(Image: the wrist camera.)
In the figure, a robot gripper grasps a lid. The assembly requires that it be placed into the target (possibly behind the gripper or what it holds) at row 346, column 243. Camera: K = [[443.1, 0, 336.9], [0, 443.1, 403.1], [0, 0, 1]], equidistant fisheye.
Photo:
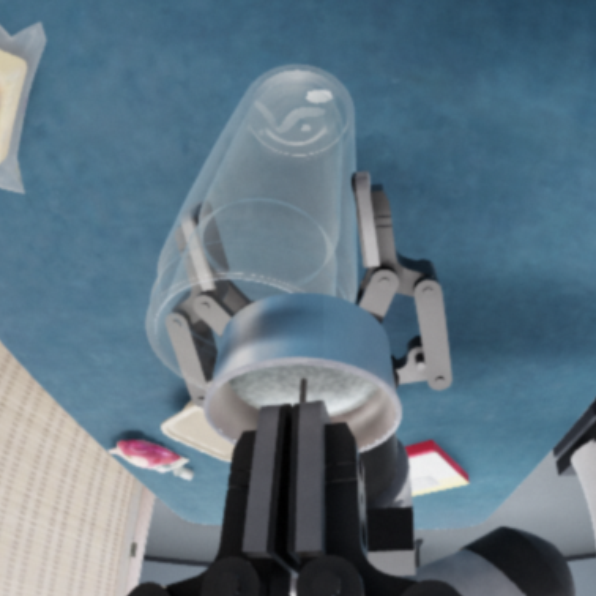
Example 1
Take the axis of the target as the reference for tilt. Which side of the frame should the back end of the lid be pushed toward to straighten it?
Left
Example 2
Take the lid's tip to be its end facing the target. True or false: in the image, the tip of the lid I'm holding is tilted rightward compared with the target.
False
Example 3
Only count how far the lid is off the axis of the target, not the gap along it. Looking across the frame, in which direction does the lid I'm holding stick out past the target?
To the right.
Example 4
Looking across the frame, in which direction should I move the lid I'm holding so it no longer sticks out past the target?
To the left.
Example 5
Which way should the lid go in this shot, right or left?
It should go left.
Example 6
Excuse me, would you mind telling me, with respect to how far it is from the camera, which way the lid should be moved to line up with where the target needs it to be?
Farther from the camera
